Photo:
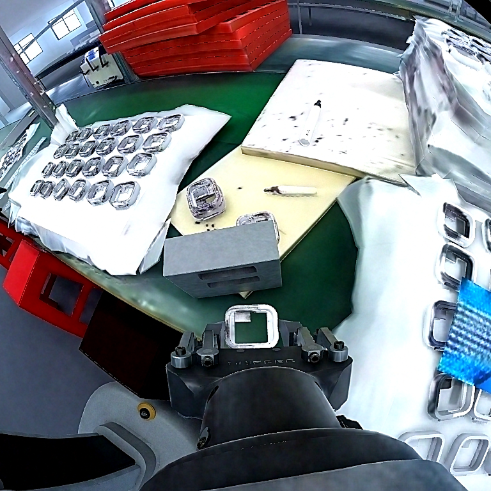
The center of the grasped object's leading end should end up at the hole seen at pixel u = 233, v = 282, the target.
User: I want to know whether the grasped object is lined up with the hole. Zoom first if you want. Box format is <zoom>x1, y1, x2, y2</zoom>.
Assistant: <zoom>170, 260, 310, 400</zoom>
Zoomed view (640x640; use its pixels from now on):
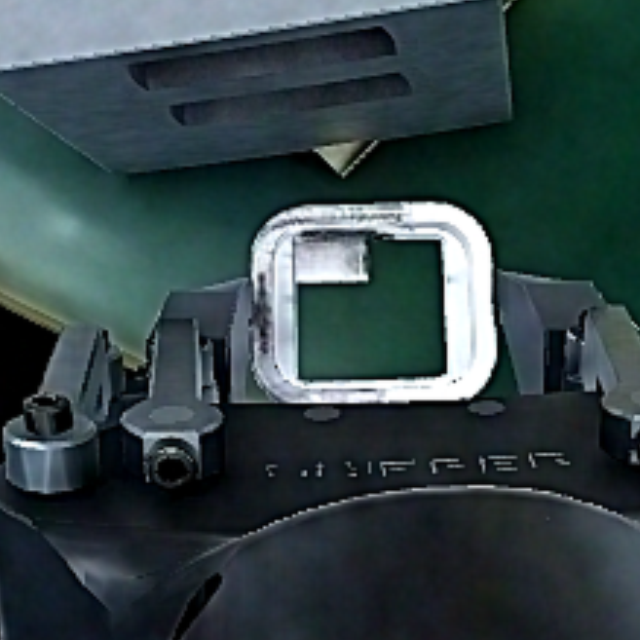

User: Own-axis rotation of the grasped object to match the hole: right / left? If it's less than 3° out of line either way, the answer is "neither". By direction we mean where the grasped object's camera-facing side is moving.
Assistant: Left

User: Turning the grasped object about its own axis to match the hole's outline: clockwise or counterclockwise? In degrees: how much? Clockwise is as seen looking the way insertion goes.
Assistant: Counterclockwise, 11°

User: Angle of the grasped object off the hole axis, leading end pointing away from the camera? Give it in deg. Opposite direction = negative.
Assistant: -2

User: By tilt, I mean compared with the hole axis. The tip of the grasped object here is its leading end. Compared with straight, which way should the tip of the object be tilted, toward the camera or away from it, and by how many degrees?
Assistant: Away from the camera, 2°

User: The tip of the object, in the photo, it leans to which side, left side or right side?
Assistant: right

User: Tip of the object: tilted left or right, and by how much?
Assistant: Right by 4°

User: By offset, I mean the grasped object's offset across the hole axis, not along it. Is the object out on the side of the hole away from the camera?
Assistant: No

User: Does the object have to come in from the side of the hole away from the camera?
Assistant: No

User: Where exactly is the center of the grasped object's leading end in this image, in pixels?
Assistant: (369, 204)

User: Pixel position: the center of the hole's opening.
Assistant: (289, 100)

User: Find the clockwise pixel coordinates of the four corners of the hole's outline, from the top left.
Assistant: (161, 106), (405, 71), (413, 94), (183, 127)

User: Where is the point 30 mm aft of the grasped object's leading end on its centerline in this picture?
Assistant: (373, 347)

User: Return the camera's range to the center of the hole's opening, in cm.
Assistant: 25.4 cm

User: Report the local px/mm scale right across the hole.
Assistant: 4.4

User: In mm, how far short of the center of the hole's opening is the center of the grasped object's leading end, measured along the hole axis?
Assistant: 28.4 mm

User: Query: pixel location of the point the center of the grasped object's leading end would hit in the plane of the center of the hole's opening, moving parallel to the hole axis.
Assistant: (355, 77)

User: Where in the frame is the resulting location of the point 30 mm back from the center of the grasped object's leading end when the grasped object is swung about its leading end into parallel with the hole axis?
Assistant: (385, 346)
